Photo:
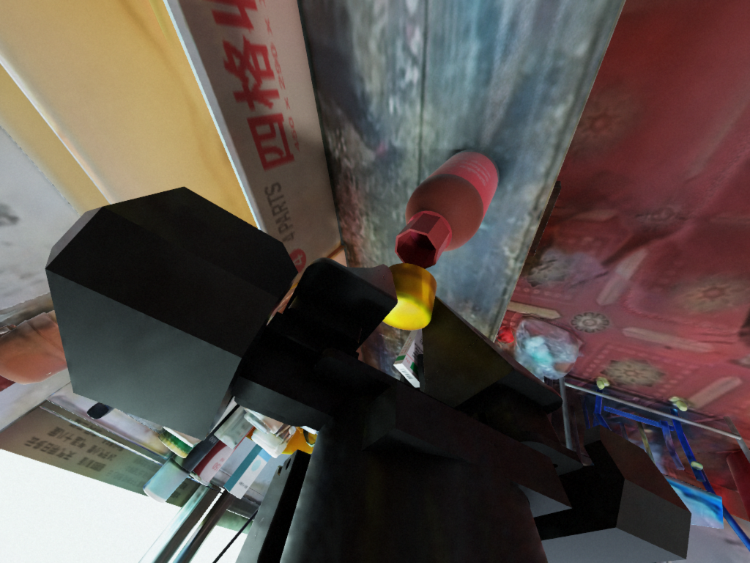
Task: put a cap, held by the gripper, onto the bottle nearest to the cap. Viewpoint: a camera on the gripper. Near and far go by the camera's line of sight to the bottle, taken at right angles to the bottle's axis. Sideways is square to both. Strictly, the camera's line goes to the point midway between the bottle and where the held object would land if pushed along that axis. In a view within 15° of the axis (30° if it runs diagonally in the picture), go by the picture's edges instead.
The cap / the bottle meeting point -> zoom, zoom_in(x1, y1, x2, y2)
zoom_in(360, 180, 510, 330)
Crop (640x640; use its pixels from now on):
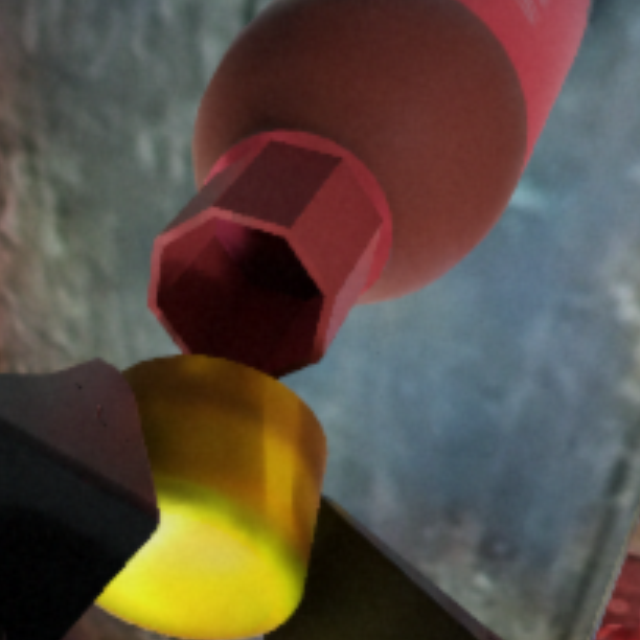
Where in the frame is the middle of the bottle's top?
(236, 300)
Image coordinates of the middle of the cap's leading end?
(211, 429)
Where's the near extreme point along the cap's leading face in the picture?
(263, 363)
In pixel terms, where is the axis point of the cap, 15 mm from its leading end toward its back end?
(188, 509)
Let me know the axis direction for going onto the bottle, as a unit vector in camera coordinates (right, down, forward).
[0.48, -0.58, 0.66]
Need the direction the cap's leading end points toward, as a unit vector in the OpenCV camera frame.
[0.29, -0.73, 0.61]
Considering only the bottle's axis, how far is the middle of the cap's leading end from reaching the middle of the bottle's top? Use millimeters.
7.5 mm
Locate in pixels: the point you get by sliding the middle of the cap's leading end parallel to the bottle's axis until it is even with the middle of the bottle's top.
(230, 401)
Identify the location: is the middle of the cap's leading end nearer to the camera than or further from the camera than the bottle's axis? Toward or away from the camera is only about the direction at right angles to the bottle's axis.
further
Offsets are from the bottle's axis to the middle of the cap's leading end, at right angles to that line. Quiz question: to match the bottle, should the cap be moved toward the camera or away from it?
Toward it
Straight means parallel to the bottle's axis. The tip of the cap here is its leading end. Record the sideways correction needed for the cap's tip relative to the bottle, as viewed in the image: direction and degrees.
Right, 14°
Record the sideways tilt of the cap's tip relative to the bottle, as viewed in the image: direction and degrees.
Left, 14°
